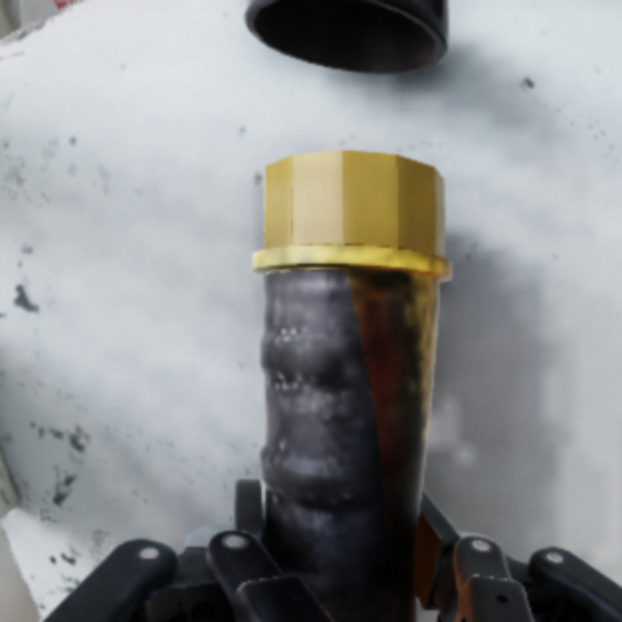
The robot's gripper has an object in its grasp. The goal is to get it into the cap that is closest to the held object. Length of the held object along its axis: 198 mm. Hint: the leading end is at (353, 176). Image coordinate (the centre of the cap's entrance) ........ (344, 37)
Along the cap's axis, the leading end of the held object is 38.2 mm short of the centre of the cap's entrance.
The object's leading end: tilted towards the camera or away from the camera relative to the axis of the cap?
away

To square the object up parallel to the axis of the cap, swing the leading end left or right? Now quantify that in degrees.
8.9° right

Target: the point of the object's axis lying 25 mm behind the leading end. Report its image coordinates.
(352, 270)

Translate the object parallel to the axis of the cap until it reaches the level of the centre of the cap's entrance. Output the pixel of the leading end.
(373, 45)
